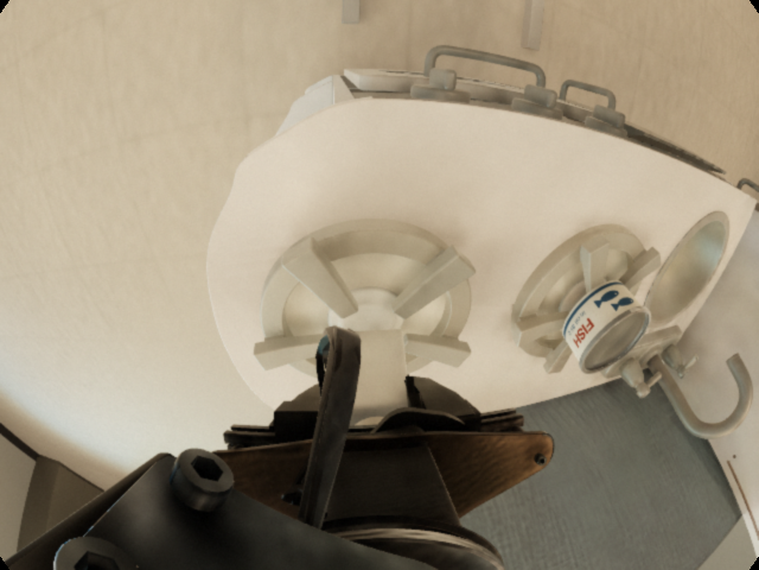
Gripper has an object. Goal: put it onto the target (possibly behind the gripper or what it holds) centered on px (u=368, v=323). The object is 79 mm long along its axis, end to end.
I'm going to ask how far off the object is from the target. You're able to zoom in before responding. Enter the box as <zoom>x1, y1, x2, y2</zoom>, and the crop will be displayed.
<zoom>260, 250, 500, 490</zoom>
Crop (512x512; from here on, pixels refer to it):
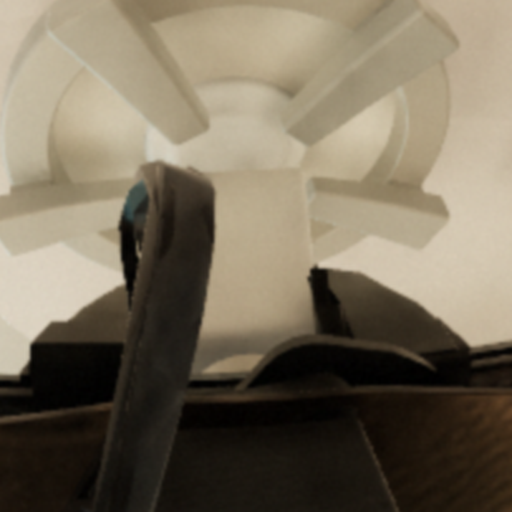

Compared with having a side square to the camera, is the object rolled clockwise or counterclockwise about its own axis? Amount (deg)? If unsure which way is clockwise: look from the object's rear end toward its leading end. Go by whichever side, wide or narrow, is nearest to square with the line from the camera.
Clockwise, 2 deg

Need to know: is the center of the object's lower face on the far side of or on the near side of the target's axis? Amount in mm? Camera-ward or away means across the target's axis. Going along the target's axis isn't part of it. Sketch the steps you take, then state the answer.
Leading end at x=235, y=231, target at x=230, y=155
Gap along the axis ≈ 23.5 mm
Pushed straight on, it lands at x=225, y=166
Its miss has a component of 9.6 px to the far side
Scale that way ≈ 2.4 px/mm
Offset = 9.6 / 2.4 = 4.0 mm
Final answer: Far side, 4.0 mm

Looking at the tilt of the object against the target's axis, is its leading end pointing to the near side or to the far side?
Far side

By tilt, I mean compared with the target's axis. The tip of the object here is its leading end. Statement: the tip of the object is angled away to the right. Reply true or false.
true
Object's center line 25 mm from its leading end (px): x=239, y=286
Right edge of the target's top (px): x=291, y=146
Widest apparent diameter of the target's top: 122 px
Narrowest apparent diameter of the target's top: 84 px
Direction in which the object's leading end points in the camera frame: [-0.07, -0.31, 0.95]
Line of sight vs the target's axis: 47 deg
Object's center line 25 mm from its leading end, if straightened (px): x=247, y=311
